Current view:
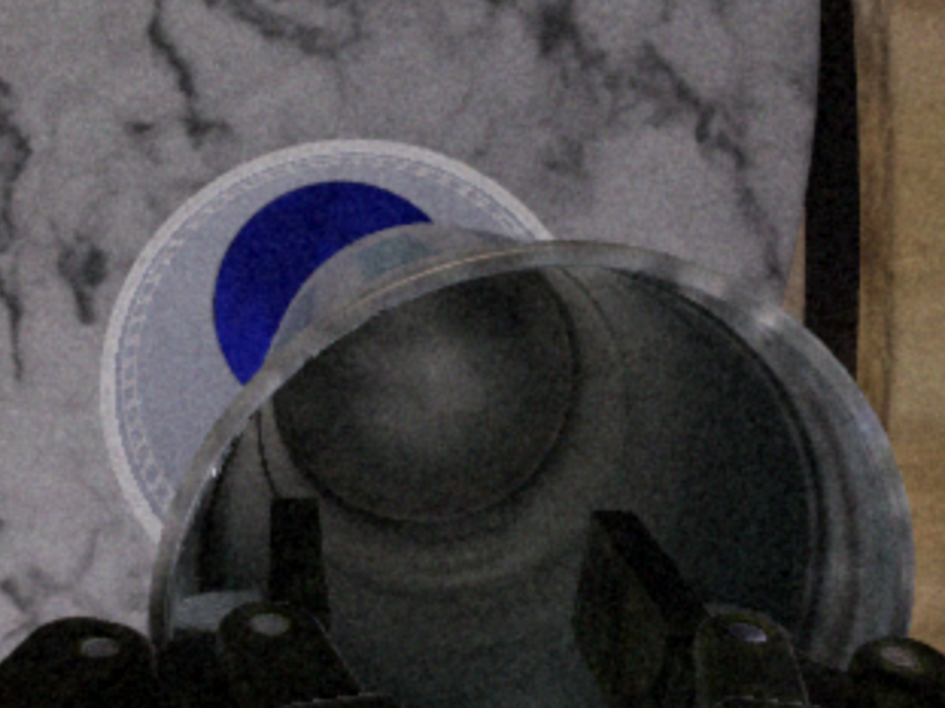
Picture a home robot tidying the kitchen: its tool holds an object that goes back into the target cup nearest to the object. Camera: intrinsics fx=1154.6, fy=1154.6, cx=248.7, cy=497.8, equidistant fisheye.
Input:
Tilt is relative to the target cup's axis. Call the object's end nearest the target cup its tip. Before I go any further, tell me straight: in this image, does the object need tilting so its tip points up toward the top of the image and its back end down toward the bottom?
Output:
No

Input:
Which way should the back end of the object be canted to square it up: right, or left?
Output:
It should be canted left.

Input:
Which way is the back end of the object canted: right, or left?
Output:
It's canted right.

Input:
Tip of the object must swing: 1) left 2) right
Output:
2

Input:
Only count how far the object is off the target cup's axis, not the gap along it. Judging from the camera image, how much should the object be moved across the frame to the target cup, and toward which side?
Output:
15.1 mm toward the left

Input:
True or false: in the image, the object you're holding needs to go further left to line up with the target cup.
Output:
True

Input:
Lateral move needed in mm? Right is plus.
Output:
-15.1 mm

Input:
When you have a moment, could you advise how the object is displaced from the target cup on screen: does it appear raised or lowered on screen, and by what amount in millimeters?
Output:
Raised, 7.5 mm

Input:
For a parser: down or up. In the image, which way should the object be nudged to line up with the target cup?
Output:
down

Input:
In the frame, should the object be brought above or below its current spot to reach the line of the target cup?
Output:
Below
